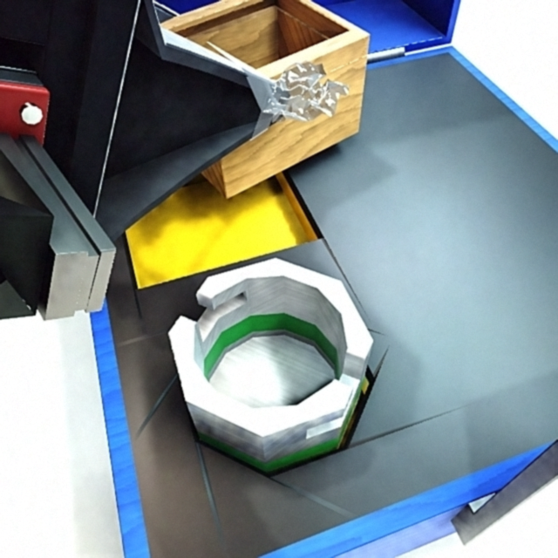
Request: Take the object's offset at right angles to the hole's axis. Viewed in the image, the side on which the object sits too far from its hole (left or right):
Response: Right

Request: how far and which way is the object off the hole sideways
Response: 17.9 mm right

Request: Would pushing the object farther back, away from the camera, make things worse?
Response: Yes

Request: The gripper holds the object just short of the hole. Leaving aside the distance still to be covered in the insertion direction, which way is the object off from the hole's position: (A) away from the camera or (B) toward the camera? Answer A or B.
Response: A

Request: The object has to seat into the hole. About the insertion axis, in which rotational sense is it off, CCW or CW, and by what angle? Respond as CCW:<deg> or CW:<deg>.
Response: CCW:17

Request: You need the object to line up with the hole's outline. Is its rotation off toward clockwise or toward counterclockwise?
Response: It's off toward counterclockwise.

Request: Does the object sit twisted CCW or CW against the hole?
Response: It sits twisted 17° CCW.
